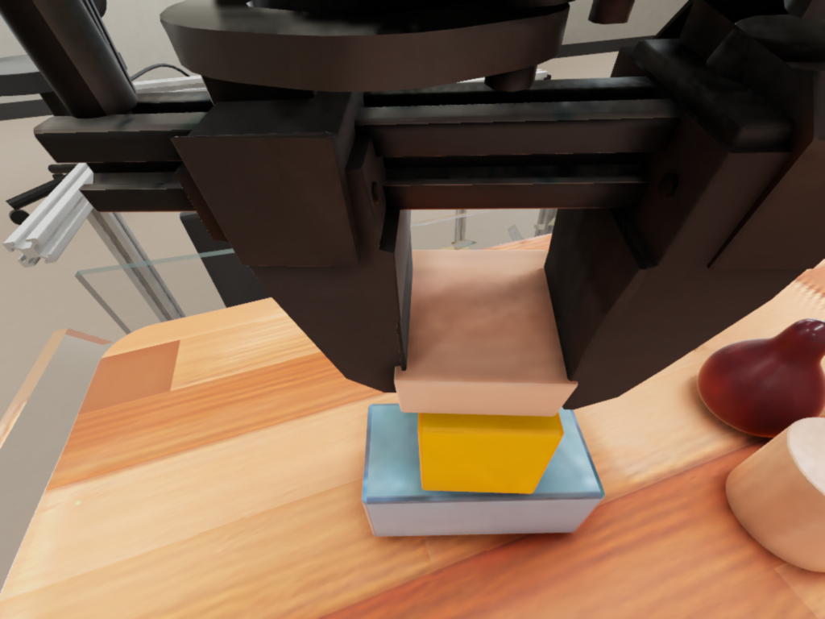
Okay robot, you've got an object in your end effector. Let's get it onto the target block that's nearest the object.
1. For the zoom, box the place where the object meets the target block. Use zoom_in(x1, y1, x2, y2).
zoom_in(310, 230, 640, 560)
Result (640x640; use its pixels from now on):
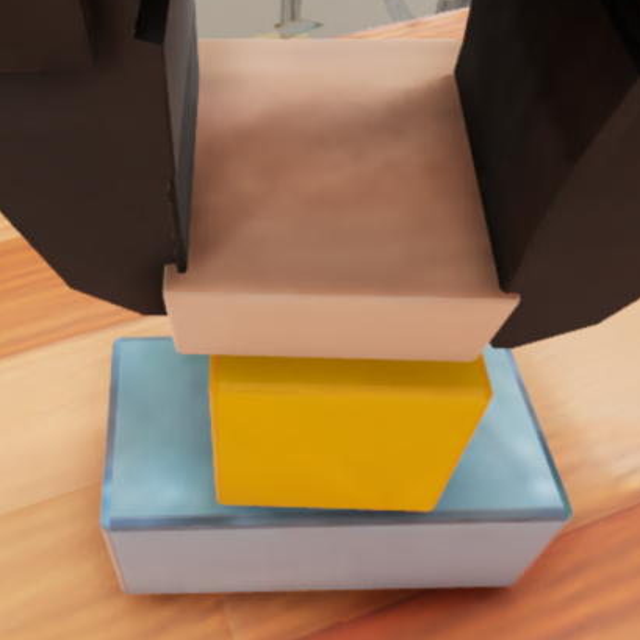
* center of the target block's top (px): (336, 272)
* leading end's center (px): (316, 228)
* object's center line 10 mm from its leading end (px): (325, 178)
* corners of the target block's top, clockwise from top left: (214, 179), (438, 181), (499, 397), (205, 390)
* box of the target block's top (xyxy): [205, 179, 499, 397]
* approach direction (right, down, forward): [0.04, 0.73, 0.68]
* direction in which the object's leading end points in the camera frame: [0.05, 0.58, 0.81]
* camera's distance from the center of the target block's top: 8.3 cm
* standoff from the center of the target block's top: 5 mm
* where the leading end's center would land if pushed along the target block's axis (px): (313, 257)

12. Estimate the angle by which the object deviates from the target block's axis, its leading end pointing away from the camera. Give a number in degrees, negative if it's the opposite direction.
11

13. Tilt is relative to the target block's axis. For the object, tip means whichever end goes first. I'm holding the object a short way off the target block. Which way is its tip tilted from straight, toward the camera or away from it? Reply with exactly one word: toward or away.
away

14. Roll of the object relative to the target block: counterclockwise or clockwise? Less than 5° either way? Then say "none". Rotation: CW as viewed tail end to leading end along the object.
none

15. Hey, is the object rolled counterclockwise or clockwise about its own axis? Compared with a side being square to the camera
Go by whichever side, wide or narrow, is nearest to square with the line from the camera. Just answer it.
counterclockwise

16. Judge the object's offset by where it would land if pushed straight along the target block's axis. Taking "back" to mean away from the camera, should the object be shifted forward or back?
forward

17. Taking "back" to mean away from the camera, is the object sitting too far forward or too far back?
too far back
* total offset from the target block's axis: 3 mm
